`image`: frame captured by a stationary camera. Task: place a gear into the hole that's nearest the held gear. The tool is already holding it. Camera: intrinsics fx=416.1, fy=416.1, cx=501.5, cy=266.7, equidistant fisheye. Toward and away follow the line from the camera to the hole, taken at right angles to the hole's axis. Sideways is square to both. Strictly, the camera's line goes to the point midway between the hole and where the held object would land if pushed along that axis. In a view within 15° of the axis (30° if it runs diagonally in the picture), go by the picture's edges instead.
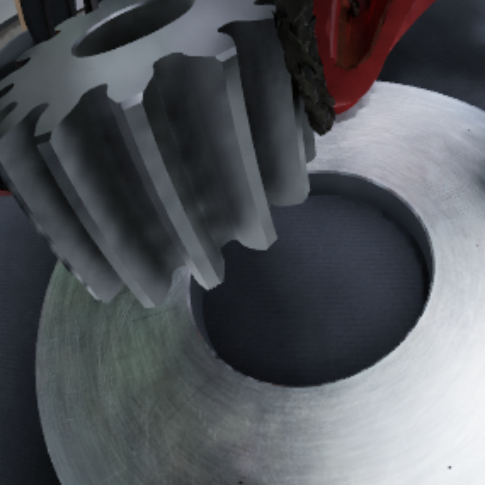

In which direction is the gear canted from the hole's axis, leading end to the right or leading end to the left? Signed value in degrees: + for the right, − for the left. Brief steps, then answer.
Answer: Leading end at (181, 182)
20 mm back along its center line: (141, 60)
If it were straight, that would be at (138, 61)
The difference has a component of 2.4 px to the right
At about 8.01 px/mm, that's 2.4 / 8.01 = 0.3 mm
Its back end leans asin(0.3 / 20) = 1° that way, so its leading end points to the left
So: -1

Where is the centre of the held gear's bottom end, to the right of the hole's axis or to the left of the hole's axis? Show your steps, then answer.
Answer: Leading end at (181, 182), hole at (305, 260)
Gap along the axis ≈ 26.9 mm
Pushed straight in, it lands at (231, 283)
Its miss has a component of 78.0 px to the left
Scale that way ≈ 4.98 px/mm
Offset = 78.0 / 4.98 = 15.7 mm
So: Left

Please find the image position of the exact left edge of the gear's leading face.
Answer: (65, 239)

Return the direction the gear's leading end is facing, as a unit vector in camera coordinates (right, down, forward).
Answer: [-0.22, 0.58, 0.79]

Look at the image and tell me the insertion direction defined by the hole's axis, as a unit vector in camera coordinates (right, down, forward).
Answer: [-0.21, 0.57, 0.79]

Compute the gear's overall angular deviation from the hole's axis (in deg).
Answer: 1
